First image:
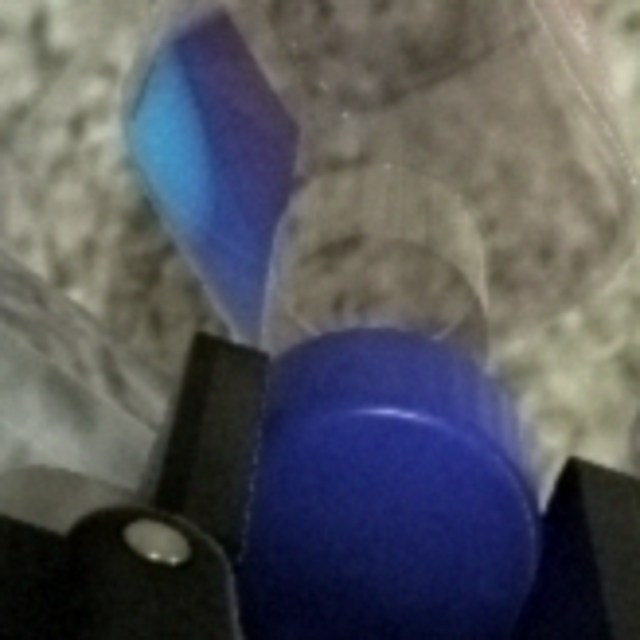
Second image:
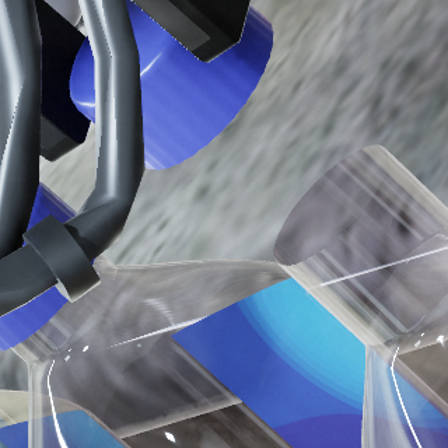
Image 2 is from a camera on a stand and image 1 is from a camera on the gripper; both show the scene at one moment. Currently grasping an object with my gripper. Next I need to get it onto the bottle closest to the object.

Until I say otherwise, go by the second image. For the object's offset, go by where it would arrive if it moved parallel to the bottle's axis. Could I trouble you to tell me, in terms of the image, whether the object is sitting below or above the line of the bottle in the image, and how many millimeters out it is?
Below, 0.7 mm

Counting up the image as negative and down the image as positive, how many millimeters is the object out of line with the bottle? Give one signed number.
+0.7 mm

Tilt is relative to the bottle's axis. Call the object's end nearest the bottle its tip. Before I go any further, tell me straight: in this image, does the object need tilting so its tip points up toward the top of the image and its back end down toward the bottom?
No

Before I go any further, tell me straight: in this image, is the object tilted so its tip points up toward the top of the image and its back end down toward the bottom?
Yes

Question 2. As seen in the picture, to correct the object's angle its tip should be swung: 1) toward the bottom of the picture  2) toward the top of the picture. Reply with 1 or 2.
1

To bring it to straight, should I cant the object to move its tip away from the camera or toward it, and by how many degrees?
Tip toward the camera, 5.8°

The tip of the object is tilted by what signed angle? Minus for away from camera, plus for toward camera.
-5.8°
